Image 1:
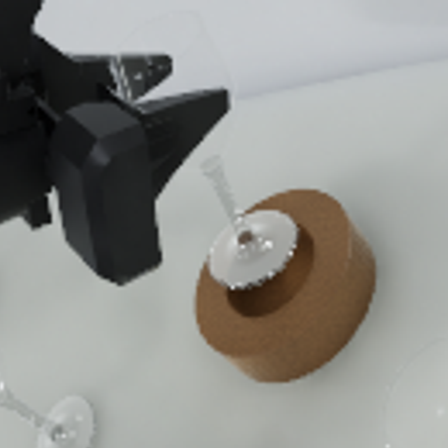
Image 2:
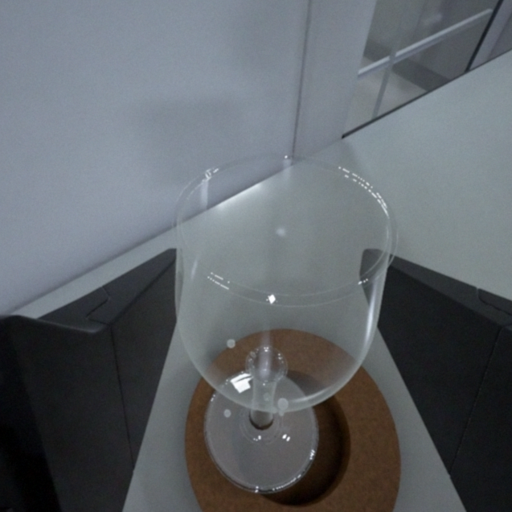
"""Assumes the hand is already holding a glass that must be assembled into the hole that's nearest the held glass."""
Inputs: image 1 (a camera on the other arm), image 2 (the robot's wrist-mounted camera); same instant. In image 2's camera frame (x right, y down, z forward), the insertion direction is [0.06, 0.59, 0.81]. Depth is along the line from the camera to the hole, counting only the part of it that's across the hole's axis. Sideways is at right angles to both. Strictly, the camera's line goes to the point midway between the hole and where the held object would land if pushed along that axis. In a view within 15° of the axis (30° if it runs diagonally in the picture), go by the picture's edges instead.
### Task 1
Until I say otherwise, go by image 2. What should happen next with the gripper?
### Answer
Tilt the glass's top 11° down in the image, pivoting on its lower end. Move the glass 14 mm right and 3 mm down in the image. Then slide it straight in.
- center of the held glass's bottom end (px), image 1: (253, 250)
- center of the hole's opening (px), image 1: (269, 268)
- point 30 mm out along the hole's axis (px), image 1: (240, 237)
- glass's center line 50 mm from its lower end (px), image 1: (219, 184)
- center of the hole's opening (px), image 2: (289, 431)
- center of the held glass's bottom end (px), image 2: (260, 424)
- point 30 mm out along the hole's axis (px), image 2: (294, 423)
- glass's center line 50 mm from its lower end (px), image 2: (264, 381)
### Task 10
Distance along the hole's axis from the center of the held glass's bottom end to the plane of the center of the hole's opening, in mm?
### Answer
Unclear at this size: about 0 to 11 mm. A closer look would help.
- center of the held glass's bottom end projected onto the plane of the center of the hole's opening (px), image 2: (260, 426)
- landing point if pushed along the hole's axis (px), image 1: (258, 255)
